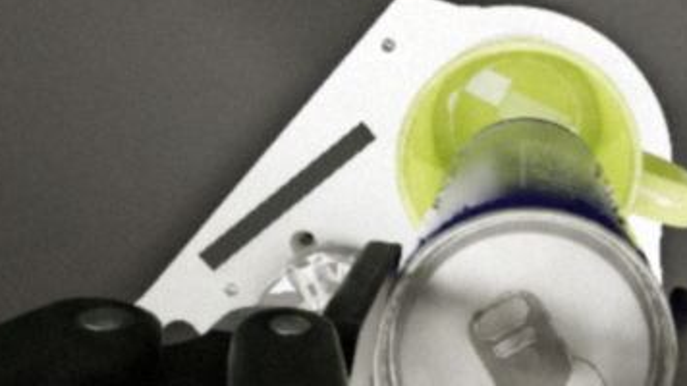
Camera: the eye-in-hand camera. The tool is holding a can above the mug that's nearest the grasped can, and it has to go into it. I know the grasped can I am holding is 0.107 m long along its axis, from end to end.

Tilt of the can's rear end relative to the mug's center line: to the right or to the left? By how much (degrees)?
1° left
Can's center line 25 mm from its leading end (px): (525, 223)
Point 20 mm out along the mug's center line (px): (521, 176)
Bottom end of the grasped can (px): (524, 199)
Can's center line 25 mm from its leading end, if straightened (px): (527, 223)
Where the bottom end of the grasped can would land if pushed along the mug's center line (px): (522, 174)
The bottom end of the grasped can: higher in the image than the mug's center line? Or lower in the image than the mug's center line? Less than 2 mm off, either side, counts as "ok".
Lower
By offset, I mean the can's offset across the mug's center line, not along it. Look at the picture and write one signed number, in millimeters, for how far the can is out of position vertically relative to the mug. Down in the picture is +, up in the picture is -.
+3.8 mm
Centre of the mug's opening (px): (520, 163)
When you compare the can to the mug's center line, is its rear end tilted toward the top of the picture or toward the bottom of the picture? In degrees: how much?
0°
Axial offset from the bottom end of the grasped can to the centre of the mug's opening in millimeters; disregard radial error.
Can't tell exactly when looking along the axis: probably 15 to 43 mm. A look from the side would settle it.
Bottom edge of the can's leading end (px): (525, 281)
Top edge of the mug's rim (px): (520, 48)
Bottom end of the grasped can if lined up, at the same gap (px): (522, 187)
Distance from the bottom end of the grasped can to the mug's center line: 3.9 mm
